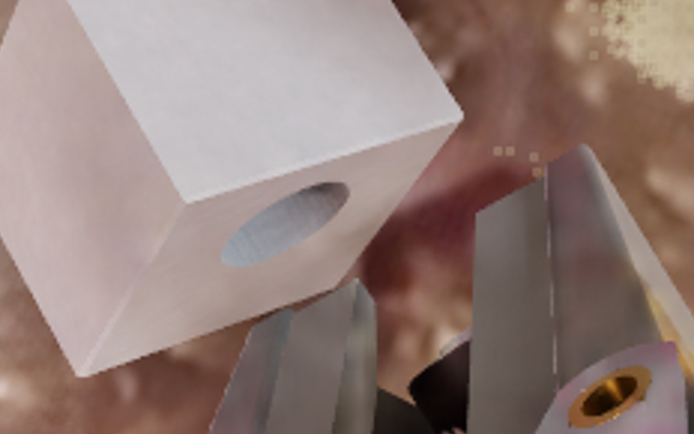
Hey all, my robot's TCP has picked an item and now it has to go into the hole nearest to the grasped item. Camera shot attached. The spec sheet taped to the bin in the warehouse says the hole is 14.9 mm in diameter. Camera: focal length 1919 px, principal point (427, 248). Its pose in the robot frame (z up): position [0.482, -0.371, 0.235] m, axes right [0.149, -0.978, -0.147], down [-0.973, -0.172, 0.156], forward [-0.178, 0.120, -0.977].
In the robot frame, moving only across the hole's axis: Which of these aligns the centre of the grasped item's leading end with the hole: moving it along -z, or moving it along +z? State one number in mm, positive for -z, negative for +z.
2.6
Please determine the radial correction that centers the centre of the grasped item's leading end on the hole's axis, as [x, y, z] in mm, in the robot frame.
[-7.7, 6.4, -2.6]
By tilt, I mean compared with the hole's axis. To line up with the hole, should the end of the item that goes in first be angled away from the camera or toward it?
away
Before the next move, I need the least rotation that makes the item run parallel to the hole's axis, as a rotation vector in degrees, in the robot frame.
[-5, 5, 1]
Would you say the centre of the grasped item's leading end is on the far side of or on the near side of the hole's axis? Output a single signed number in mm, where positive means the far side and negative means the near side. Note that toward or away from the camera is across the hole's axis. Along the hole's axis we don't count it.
-5.2
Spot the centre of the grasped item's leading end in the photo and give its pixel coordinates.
(459, 336)
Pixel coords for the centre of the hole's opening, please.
(285, 224)
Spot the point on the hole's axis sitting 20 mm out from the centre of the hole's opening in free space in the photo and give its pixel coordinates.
(384, 389)
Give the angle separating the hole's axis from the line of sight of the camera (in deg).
71.1
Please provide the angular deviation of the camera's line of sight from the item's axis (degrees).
84.1
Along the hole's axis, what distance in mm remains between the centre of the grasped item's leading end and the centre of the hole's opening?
20.6 mm
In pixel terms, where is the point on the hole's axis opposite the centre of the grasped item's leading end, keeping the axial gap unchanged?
(387, 394)
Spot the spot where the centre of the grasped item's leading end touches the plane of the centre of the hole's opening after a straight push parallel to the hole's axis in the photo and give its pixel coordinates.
(353, 164)
